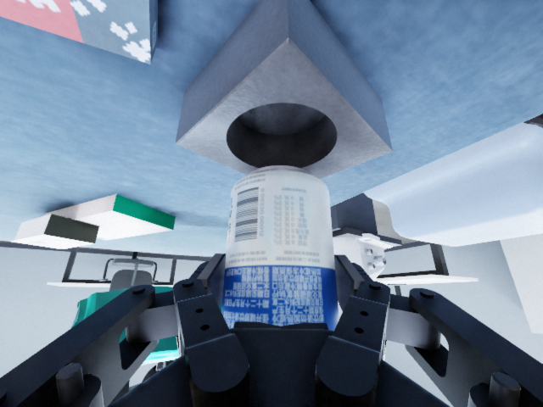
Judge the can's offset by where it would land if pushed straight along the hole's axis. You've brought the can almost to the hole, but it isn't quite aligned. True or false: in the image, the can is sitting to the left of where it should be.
True

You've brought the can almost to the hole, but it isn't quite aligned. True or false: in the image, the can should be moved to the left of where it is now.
False

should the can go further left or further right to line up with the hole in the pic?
further right

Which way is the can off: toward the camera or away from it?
Away from the camera, 22 mm.

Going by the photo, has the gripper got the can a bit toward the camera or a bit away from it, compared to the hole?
A bit away from the camera, 22 mm.
